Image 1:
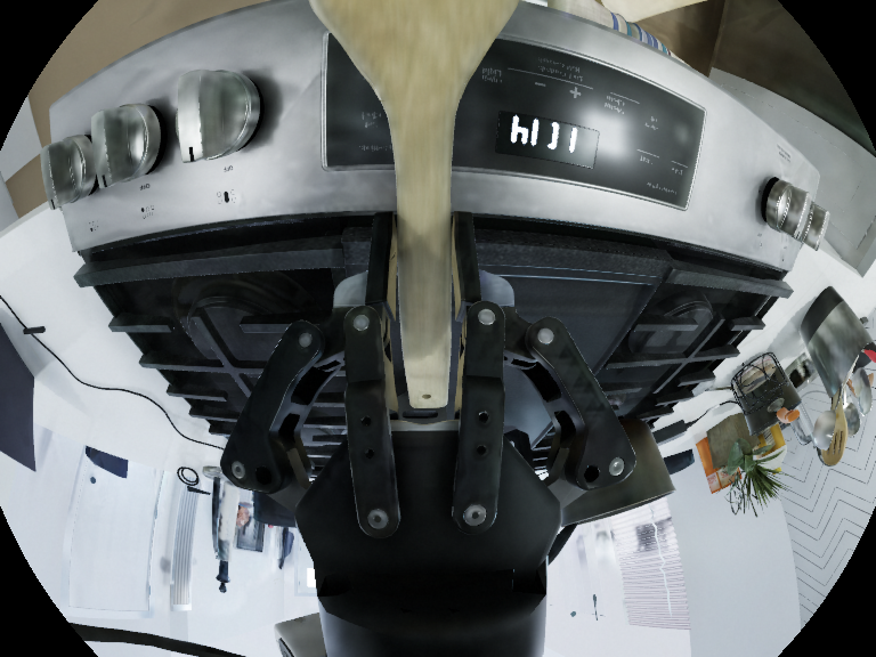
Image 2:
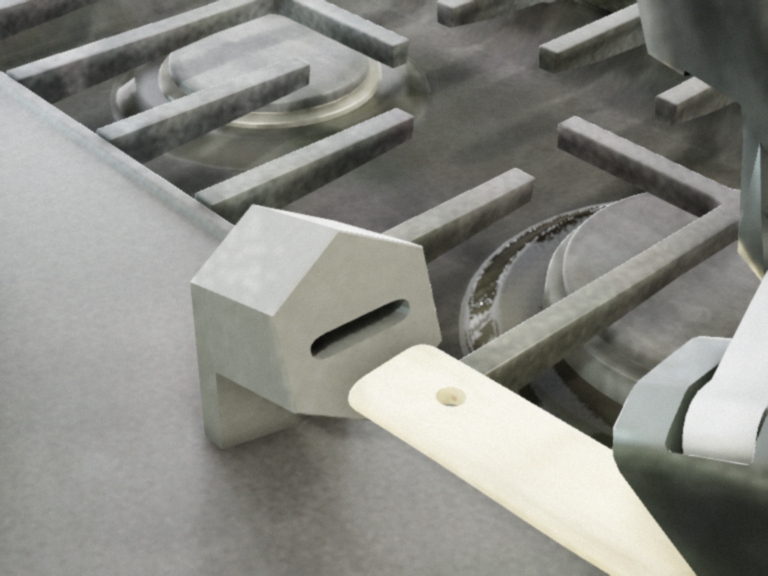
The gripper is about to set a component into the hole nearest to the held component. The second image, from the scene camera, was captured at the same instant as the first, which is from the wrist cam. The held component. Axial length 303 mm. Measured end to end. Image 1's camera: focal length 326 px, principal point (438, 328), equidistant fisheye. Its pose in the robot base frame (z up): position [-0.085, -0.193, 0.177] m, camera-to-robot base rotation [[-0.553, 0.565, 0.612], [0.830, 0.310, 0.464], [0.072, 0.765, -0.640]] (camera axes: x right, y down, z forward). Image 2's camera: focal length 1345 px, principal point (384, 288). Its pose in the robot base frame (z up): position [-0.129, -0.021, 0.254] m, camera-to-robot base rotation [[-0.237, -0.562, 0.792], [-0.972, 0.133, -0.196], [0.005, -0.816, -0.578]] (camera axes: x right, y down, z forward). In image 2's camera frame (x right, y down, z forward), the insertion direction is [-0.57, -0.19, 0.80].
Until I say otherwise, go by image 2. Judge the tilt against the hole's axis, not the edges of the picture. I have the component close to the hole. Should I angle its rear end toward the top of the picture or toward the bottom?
Top
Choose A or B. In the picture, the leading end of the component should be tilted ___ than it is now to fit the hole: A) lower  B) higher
A
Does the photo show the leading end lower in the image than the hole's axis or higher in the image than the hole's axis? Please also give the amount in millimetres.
6.7 mm lower
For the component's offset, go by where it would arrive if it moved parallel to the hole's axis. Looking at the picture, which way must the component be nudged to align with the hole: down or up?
Up
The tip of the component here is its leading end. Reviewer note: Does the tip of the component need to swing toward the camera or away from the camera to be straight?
The tip needs to swing 20° away from the camera.
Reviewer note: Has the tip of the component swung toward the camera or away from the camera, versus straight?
The tip has swung 20° toward the camera.
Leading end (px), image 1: (428, 405)
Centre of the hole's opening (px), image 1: (420, 414)
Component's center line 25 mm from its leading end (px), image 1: (428, 387)
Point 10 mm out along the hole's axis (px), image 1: (422, 412)
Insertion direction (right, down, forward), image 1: [-0.20, 0.38, 0.90]
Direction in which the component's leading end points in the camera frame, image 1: [0.00, 0.65, 0.76]
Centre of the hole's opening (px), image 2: (361, 328)
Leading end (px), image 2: (384, 371)
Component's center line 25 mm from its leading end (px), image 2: (474, 424)
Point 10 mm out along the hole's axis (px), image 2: (387, 338)
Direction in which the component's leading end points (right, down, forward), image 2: [-0.73, -0.40, 0.55]
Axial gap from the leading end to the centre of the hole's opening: 13.5 mm
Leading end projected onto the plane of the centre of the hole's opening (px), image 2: (350, 356)
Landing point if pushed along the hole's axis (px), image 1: (425, 407)
